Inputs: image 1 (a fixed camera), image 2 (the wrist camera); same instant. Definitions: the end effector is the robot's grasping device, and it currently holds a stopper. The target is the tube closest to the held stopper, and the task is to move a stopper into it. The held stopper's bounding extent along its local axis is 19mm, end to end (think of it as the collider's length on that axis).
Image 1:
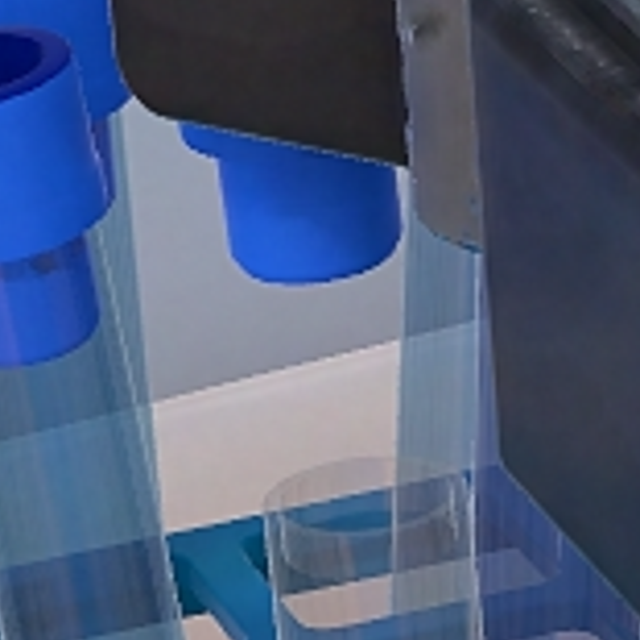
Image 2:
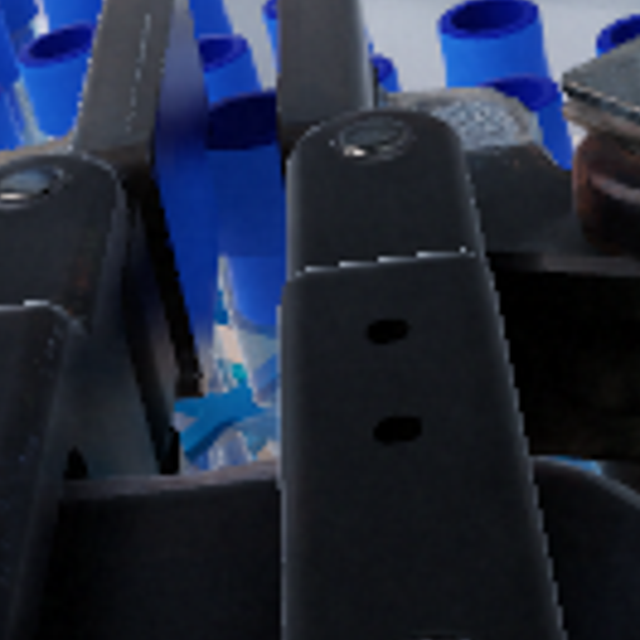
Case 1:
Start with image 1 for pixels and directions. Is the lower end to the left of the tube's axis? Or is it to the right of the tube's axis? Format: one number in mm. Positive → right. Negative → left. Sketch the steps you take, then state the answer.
Lower end at (318, 255), tube at (365, 496)
Gap along the axis ≈ 12.6 mm
Pushed straight in, it lands at (339, 461)
Its miss has a component of 21.7 px left
Scale that way ≈ 17.51 px/mm
Offset = 21.7 / 17.51 = 1.2 mm
Final answer: -1.2
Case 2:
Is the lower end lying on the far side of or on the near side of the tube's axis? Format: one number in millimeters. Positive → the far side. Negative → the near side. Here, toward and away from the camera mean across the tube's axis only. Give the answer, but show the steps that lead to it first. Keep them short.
Image 1: lower end at (318, 255), tube at (365, 496)
Image 2: lower end at (289, 302), tube at (271, 446)
Let g be the gap along the axis, d the offset away from image 1's camera, and s the offset to the right in image 1
s ≈ -1.2 mm
In image 1 it looks 13.8 mm out along the axis: 0.92 g + 0.38 d = 13.8
In image 2 it looks 4.1 mm across the axis (right is positive): 0.84 d + 0.53 s = 4.1
Solving: g = 12.7 mm, d = 5.6 mm
Final answer: +5.6
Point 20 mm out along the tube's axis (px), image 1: (331, 166)
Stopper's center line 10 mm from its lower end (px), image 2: (270, 206)
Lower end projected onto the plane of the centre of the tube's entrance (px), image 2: (309, 415)
